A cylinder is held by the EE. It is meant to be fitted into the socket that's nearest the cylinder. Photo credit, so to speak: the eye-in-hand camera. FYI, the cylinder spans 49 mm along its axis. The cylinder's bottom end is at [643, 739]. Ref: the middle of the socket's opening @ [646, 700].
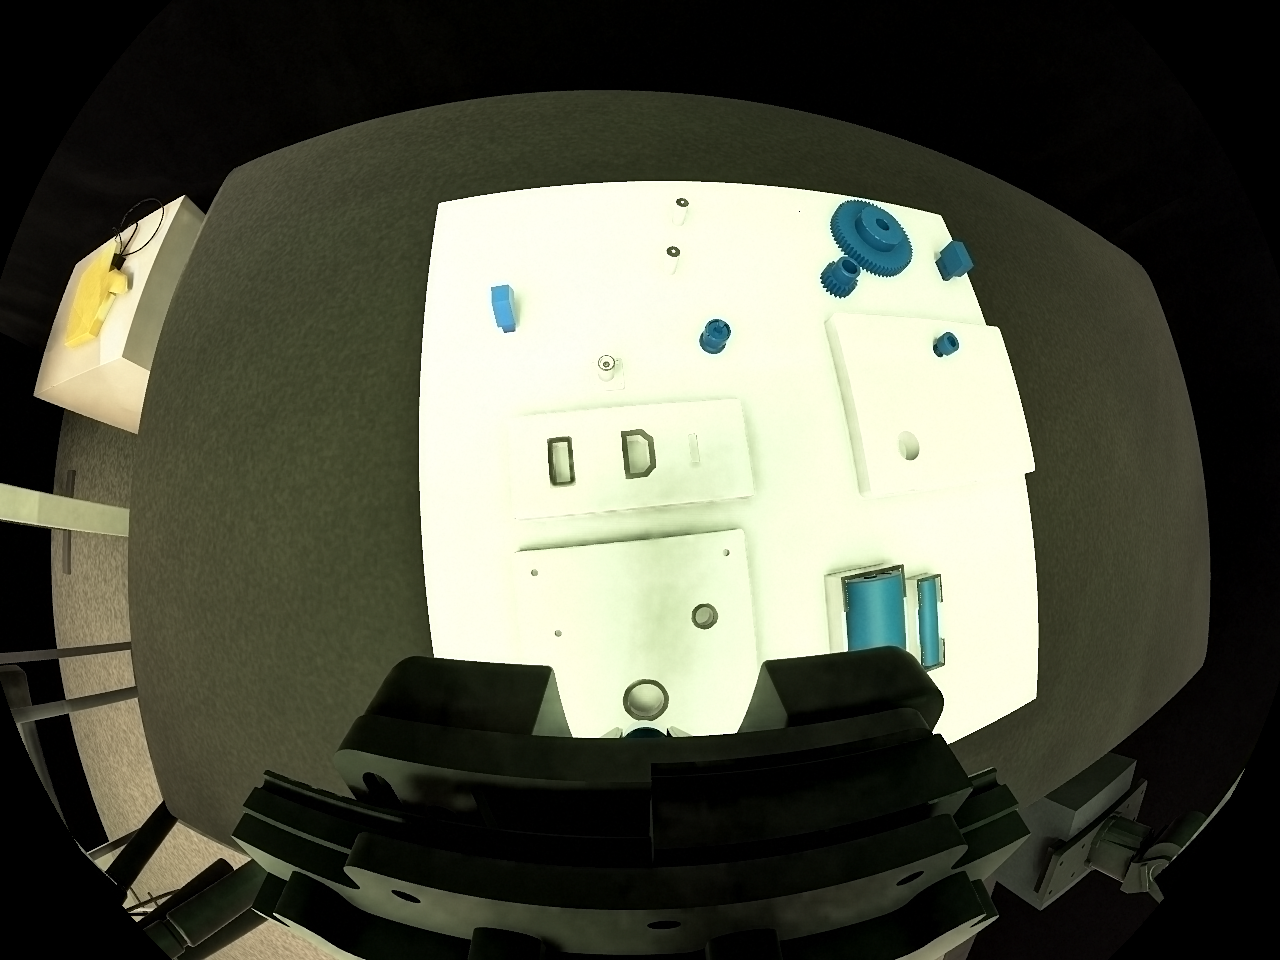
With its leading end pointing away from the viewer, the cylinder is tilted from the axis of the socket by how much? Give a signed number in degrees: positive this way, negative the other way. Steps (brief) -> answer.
If it were straight, the cylinder would be seen about 23° from end-on
It's seen about 5° from end-on
Its back end leans 23 - 5 = 18° toward the viewer, so its leading end points away from the viewer
Answer: 18

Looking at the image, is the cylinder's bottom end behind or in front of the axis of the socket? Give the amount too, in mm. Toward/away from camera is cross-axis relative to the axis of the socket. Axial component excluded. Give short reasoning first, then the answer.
Leading end at [643, 739], socket at [646, 700]
Gap along the axis ≈ 35.5 mm
Pushed straight in, it lands at [637, 711]
Its miss has a component of 8.3 px away from the viewer
Scale that way ≈ 1.93 px/mm
Offset = 8.3 / 1.93 = 4.3 mm
Answer: 4.3 mm behind

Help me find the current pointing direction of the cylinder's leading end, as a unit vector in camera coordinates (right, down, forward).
[-0.01, 0.46, 0.89]
